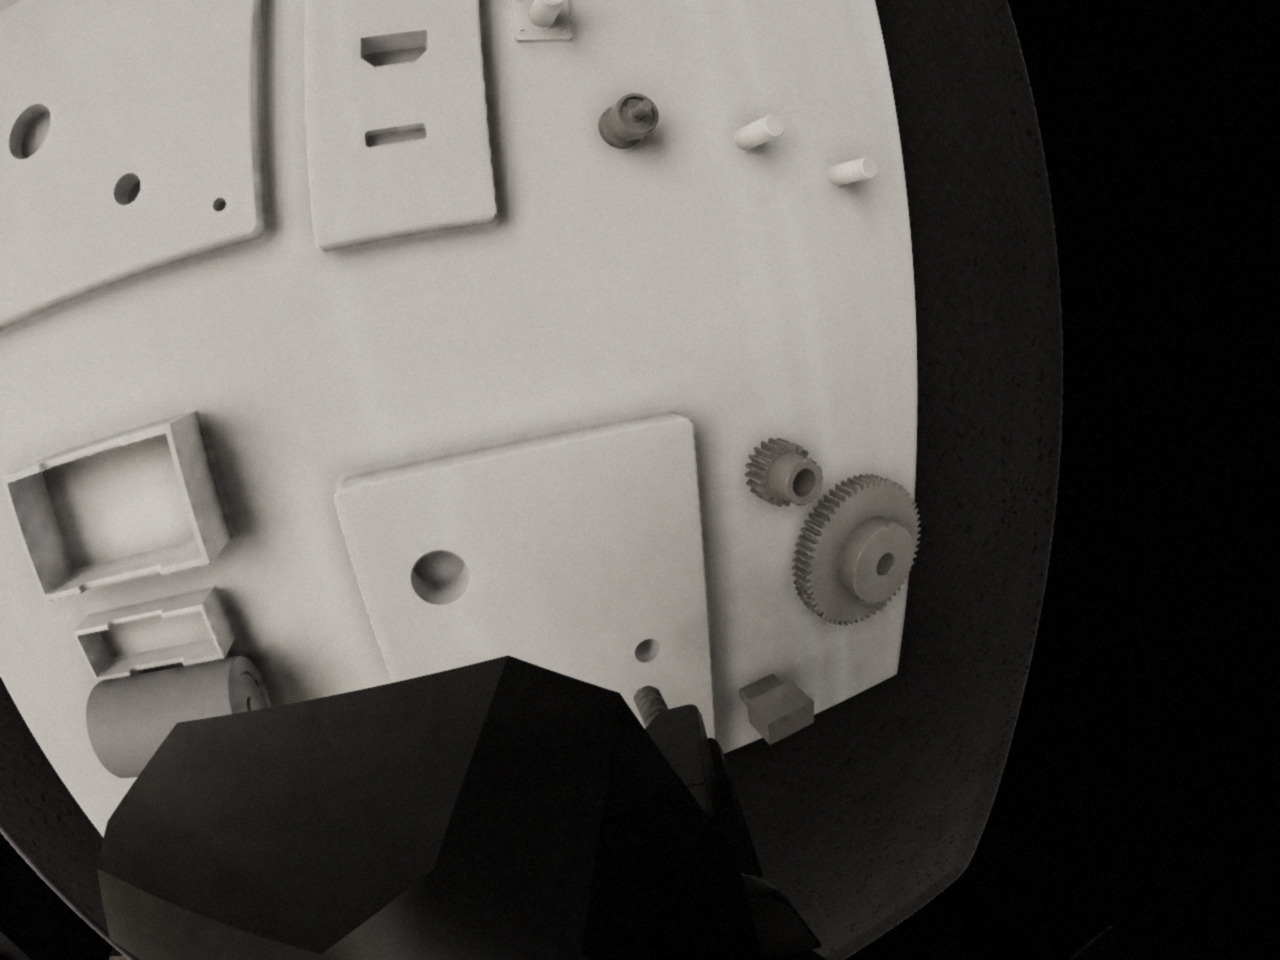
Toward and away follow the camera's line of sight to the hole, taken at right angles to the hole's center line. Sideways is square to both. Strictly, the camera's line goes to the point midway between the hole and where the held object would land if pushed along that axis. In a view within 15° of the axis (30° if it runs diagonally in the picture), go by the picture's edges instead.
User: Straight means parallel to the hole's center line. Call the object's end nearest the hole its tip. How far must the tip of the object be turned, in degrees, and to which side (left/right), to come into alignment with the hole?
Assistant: 6 degrees, left
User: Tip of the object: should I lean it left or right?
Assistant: Left.
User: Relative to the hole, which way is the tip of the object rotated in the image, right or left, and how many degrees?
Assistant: Right, 6 degrees
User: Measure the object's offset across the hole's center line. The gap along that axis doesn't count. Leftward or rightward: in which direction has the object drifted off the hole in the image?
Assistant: Leftward
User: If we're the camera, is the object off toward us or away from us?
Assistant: toward us
